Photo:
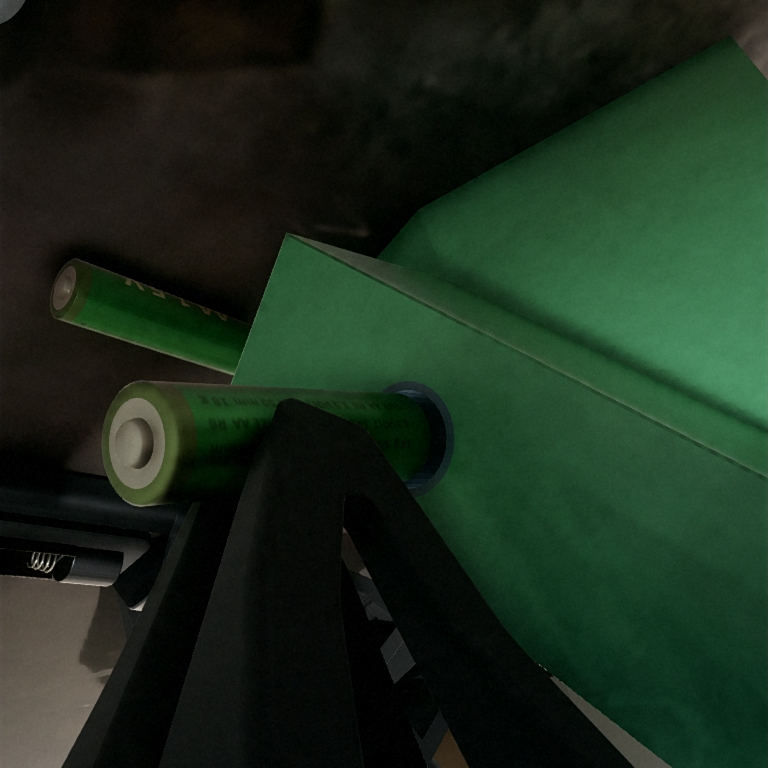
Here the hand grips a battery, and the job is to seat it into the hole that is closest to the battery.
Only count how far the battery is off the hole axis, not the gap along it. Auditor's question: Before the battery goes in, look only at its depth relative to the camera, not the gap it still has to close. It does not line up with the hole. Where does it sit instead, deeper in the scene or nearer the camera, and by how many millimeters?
Deeper in the scene, 1.6 mm

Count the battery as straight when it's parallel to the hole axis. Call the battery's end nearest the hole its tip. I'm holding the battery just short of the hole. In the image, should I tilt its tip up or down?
Down

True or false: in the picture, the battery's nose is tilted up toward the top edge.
True
